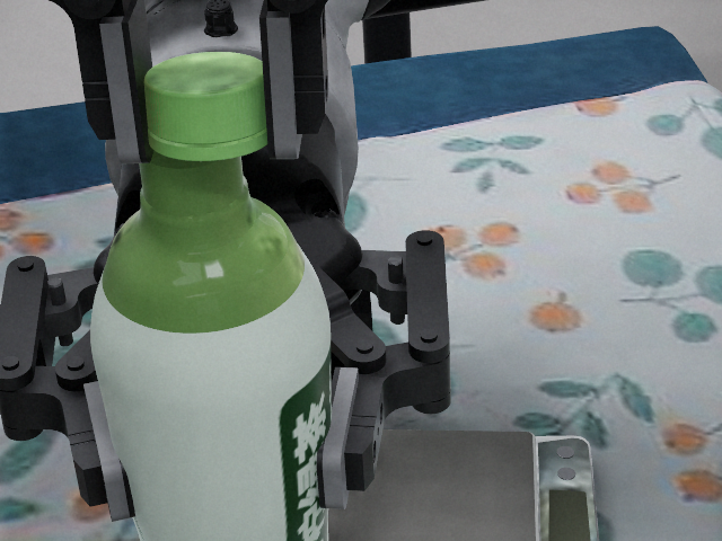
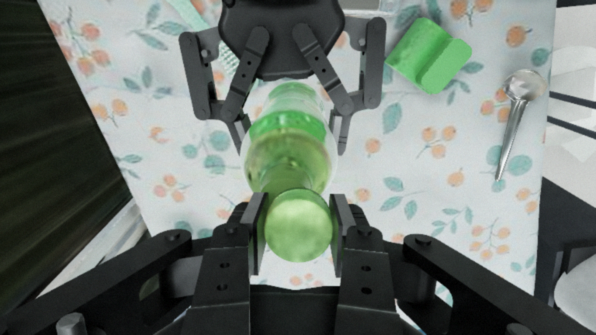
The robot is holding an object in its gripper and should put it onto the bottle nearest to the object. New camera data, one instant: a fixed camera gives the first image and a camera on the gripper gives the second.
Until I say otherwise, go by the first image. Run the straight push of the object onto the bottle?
Not yet. Swing the object's rear end 10 degrees towards the camera, pivoting on its leading end. Shift the object 6 mm left and 7 mm away from the camera. Then slide it straight on.
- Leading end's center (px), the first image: [212, 137]
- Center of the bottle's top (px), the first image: [187, 140]
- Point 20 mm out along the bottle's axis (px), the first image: [178, 69]
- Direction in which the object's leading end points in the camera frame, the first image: [0.04, 0.89, 0.44]
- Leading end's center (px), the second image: [298, 217]
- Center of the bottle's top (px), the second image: [284, 202]
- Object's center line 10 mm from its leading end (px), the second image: [298, 225]
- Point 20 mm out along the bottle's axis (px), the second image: [282, 224]
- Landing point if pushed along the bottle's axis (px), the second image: [298, 212]
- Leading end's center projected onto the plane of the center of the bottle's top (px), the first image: [213, 152]
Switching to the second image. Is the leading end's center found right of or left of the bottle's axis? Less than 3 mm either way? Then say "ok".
Right
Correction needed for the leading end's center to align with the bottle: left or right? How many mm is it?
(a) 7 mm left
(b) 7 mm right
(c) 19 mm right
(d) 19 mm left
a
